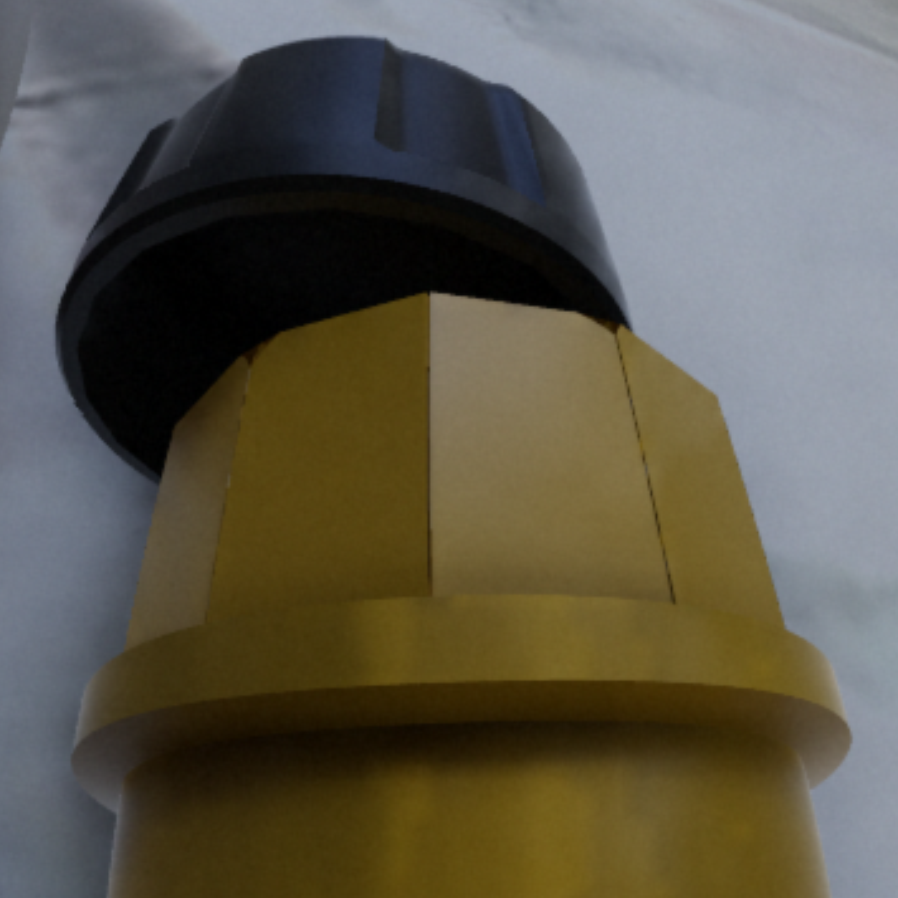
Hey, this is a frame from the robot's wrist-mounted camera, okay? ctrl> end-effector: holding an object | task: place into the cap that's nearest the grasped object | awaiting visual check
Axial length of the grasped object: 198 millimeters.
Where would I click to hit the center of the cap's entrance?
(341, 412)
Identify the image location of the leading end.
(452, 507)
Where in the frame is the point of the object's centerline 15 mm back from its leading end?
(458, 677)
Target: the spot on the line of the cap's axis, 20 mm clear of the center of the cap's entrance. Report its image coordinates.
(326, 629)
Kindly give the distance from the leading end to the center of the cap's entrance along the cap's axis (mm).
9.3 mm
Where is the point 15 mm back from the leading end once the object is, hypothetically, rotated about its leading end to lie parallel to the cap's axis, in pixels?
(455, 684)
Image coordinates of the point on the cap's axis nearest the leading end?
(334, 505)
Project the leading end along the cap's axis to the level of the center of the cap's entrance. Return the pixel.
(451, 413)
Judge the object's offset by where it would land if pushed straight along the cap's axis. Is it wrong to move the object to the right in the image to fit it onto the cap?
Yes
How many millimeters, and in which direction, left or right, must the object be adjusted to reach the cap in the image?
9.6 mm, left
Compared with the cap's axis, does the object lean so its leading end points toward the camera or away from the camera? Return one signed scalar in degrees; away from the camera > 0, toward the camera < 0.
+6
